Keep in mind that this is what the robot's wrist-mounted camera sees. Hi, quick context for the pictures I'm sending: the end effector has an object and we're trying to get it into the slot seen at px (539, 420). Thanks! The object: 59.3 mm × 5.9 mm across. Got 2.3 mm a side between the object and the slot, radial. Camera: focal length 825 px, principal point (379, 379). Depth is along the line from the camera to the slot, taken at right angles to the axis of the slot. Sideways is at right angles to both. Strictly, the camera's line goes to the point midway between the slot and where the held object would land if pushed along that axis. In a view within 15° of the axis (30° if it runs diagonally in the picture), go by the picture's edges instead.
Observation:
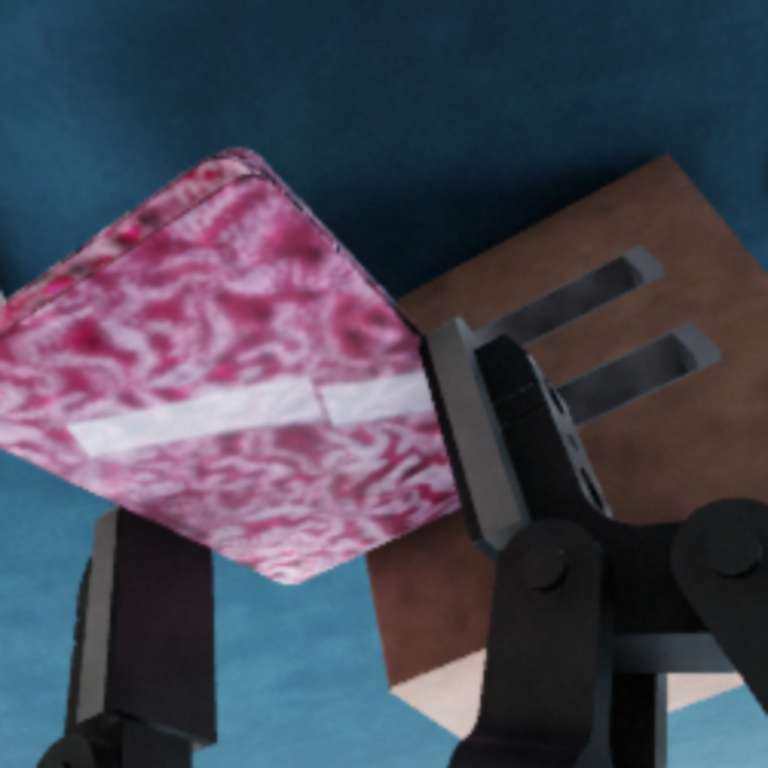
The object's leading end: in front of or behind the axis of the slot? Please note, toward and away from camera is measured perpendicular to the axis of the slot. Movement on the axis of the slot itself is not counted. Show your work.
Leading end at (405, 519), slot at (539, 420)
Gap along the axis ≈ 4.0 mm
Pushed straight in, it lands at (414, 528)
Its miss has a component of 5.0 px toward the viewer
Scale that way ≈ 3.94 px/mm
Offset = 5.0 / 3.94 = 1.3 mm
Answer: in front

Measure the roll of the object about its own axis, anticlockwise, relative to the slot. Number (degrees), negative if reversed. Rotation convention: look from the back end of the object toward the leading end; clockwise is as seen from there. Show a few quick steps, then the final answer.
Across its leading end, its midline runs from (293, 573) to (529, 459)
Matched to the slot, that would run from (293, 576) to (528, 456)
So it's rolled about 1° clockwise
Answer: -1

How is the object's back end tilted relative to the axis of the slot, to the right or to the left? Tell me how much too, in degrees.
left, 5°

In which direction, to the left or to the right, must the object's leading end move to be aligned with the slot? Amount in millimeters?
right, 33.3 mm

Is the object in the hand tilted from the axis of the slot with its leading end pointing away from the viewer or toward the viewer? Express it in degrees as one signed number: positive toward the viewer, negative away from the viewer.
-5

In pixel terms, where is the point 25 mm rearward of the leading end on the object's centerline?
(337, 472)

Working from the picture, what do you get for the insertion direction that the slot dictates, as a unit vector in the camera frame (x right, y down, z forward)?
[0.48, 0.56, 0.68]

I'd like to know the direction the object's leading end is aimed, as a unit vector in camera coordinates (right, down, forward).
[0.51, 0.46, 0.73]

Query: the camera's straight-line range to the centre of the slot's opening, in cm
17.0 cm
